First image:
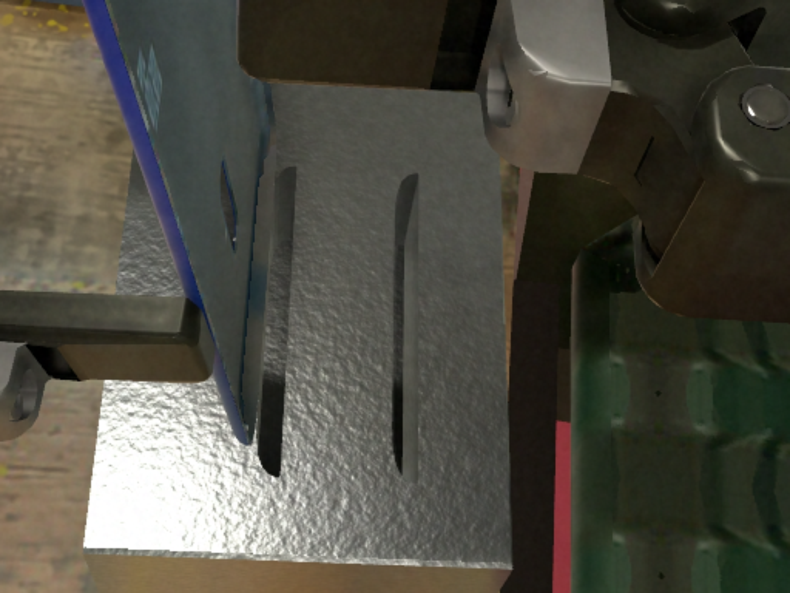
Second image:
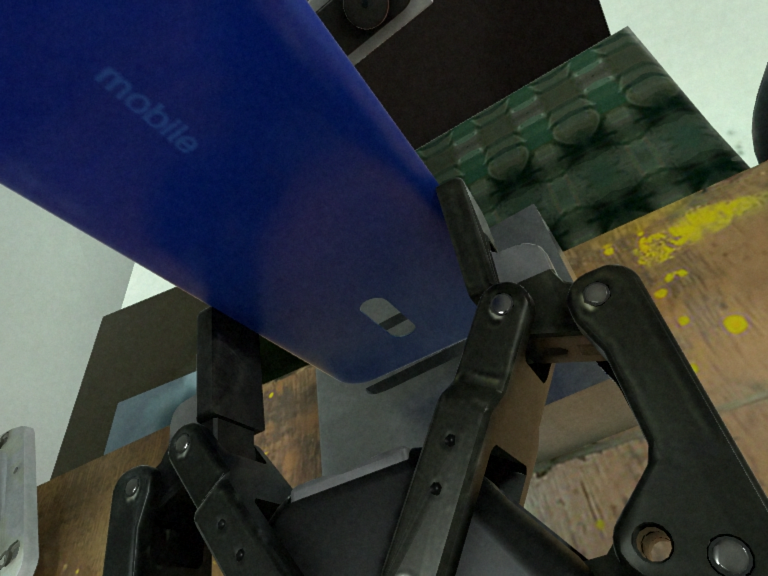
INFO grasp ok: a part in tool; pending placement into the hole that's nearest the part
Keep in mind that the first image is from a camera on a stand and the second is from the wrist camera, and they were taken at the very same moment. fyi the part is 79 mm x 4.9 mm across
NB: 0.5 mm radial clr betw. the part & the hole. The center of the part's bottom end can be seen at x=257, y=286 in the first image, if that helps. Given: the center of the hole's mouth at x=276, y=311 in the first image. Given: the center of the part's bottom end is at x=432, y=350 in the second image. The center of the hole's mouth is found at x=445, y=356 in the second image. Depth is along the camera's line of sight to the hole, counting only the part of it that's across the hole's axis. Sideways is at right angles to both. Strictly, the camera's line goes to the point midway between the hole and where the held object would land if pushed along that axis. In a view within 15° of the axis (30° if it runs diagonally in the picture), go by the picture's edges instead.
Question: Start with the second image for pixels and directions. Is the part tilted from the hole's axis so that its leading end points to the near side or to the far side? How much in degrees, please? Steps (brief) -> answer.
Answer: If it were straight, the part would be seen about 40° from end-on
It's seen about 34° from end-on
Its rear end leans 40 - 34 = 6° to the near side, so its leading end points to the far side
Answer: far side, 6°
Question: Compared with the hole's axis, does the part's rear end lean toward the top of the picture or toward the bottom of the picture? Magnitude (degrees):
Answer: down, 1°
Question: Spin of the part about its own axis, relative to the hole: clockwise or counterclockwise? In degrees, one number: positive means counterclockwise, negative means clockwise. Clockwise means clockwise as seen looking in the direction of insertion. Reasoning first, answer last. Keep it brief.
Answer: Across its leading end, its midline runs from x=358, y=383 to x=515, y=313
Matched to the hole, that would run from x=358, y=385 to x=515, y=312
So it's rolled about 1° clockwise
Answer: -1
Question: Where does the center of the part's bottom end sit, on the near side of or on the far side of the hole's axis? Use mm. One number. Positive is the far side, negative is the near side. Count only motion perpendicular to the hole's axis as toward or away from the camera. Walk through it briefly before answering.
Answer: The second image: leading end at x=432, y=350, hole at x=445, y=356
The first image: leading end at x=257, y=286, hole at x=276, y=311
Let g be the gap along the axis, d the offset away from the second image's camera, and s the offset downward in the second image
s ≈ 1.7 mm
In the second image it looks 5.0 mm out along the axis: 0.63 g + 0.78 d = 5.0
In the first image it looks -4.4 mm across the axis (right is positive): 0.89 d - 0.45 s = -4.4
Solving: g = 13.0 mm, d = -4.1 mm
Answer: -4.1
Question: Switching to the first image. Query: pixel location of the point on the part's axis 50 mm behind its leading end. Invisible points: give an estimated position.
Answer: x=230, y=169
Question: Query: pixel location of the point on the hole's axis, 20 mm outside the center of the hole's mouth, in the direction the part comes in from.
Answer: x=277, y=270
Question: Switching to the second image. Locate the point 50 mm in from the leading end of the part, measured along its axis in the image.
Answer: x=365, y=293
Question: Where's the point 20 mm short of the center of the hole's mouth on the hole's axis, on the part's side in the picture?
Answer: x=420, y=334
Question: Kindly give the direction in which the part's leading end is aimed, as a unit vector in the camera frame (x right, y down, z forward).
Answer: [0.50, 0.45, 0.74]
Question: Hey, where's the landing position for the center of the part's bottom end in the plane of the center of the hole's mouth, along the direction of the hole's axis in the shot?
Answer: x=448, y=364
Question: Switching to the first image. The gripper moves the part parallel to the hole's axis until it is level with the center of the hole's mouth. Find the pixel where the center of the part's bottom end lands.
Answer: x=257, y=312
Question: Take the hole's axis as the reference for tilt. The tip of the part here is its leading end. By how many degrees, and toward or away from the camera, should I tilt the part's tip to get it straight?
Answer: 2 degrees, toward the camera.
